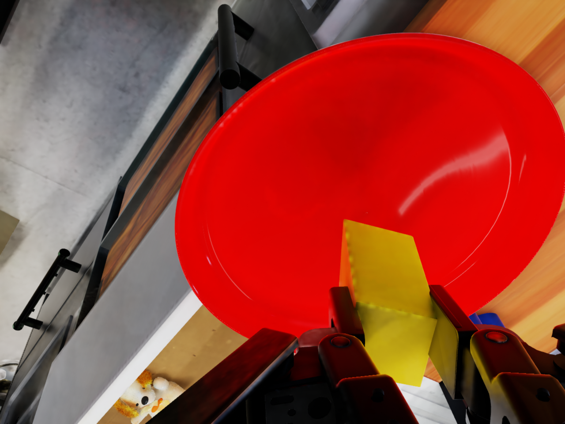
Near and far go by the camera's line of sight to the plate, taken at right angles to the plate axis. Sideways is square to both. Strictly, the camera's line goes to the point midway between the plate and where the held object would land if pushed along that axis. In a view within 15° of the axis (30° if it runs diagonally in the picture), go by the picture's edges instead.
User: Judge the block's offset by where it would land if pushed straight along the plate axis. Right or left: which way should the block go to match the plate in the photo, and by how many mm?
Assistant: Right, 4.8 mm
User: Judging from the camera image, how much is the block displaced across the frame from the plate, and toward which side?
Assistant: 4.8 mm toward the left
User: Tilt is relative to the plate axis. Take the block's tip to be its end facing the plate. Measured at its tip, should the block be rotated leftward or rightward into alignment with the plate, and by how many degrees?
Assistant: Leftward, 7°
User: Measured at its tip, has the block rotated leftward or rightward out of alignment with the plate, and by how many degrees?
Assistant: Rightward, 7°
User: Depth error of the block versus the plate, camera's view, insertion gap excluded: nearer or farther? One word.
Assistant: nearer
